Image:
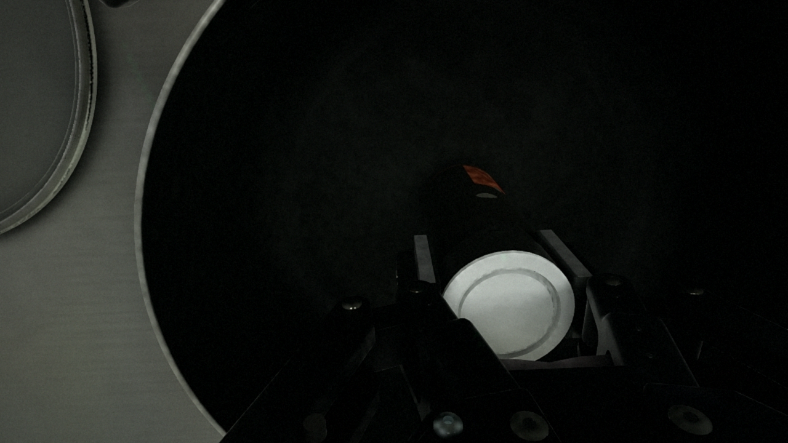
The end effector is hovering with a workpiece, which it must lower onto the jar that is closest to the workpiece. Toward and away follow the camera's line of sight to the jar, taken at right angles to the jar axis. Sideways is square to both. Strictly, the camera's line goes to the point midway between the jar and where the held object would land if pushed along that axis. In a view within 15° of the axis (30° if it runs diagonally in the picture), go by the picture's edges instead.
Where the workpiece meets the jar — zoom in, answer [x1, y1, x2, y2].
[380, 200, 570, 390]
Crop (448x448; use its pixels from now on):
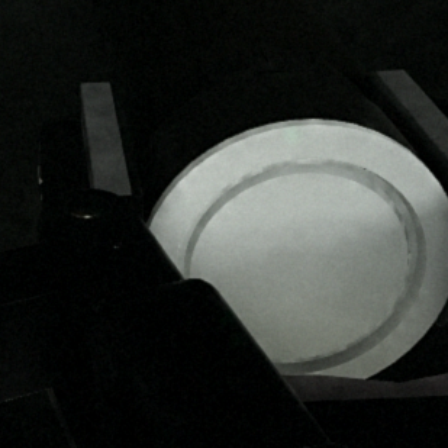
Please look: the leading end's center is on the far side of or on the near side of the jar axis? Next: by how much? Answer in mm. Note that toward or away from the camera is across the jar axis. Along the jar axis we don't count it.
near side, 3.3 mm
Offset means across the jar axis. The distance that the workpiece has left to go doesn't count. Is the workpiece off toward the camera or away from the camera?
toward the camera
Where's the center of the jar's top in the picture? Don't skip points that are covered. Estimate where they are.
[271, 165]
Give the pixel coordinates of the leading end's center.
[268, 204]
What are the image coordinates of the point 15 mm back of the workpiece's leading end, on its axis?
[295, 262]
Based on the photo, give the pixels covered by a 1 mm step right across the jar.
6.4
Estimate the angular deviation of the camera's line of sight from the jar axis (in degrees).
31°
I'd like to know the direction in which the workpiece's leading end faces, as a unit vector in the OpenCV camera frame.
[-0.02, -0.36, 0.93]
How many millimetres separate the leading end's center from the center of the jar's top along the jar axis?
14.8 mm
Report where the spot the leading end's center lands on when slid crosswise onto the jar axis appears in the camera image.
[295, 213]
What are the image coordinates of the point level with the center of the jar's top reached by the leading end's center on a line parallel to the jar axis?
[246, 156]
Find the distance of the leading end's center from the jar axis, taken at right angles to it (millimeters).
4.3 mm
